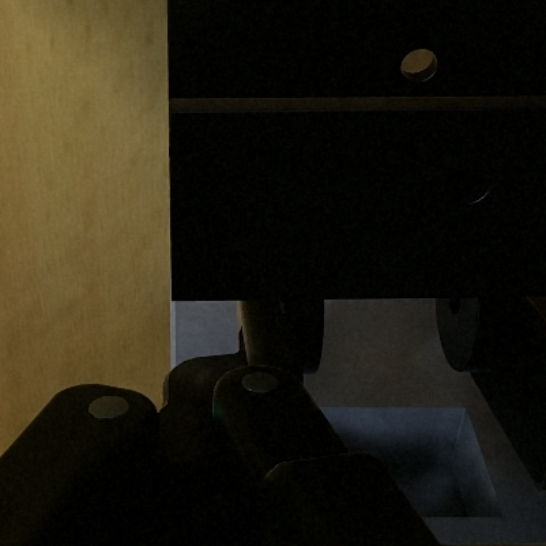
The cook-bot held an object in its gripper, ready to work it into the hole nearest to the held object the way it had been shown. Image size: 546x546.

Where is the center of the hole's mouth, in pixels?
x=378, y=459
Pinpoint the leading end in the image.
x=374, y=350
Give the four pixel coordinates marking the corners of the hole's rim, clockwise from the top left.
x=267, y=407, x=466, y=407, x=503, y=517, x=279, y=516
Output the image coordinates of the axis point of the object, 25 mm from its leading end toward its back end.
x=395, y=236
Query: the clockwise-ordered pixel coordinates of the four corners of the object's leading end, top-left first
x=265, y=328, x=471, y=325, x=488, y=374, x=272, y=377
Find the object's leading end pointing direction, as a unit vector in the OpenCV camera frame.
[0.00, 0.76, 0.65]
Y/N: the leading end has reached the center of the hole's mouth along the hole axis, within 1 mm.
no
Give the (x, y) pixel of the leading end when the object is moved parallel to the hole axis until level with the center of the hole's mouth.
x=361, y=424
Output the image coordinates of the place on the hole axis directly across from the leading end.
x=393, y=384
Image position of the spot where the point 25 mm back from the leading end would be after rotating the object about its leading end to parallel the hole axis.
x=396, y=229
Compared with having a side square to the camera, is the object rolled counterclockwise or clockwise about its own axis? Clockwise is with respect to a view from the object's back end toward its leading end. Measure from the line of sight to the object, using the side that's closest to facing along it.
counterclockwise
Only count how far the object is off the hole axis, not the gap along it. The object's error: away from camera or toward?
Away from the camera.
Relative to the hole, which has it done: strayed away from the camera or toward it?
away
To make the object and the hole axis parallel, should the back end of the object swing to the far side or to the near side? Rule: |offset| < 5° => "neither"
neither
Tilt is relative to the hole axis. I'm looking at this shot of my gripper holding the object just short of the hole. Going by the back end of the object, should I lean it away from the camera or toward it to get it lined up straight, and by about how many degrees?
Away from the camera, 4°
